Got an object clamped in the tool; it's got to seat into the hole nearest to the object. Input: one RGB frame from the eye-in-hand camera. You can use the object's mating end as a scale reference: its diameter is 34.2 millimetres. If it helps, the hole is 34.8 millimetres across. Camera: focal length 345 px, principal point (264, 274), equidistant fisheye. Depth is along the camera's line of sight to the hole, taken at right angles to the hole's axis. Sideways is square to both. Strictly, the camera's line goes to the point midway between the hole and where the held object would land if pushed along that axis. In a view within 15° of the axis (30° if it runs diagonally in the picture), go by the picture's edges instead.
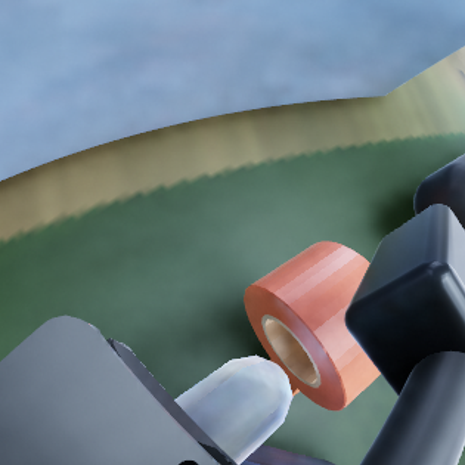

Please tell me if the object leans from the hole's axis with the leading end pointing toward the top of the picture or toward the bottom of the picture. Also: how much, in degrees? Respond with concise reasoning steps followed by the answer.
Leading end at (280, 371)
30 mm back along its center line: (225, 416)
If it were straight, that would be at (223, 413)
The difference has a component of 4.3 px toward the bottom of the picture
At about 2.43 px/mm, that's 4.3 / 2.43 = 1.8 mm
Its rear end leans asin(1.8 / 30) = 3° that way, so its leading end points toward the top of the picture
=> Up, 3 deg
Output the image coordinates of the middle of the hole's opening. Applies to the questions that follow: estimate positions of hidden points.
(289, 352)
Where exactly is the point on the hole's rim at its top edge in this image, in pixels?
(265, 321)
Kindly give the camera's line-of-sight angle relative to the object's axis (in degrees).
77 deg
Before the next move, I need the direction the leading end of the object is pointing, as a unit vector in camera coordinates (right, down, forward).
[0.75, -0.55, 0.37]
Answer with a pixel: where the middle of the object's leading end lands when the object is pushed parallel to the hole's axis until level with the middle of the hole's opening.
(296, 358)
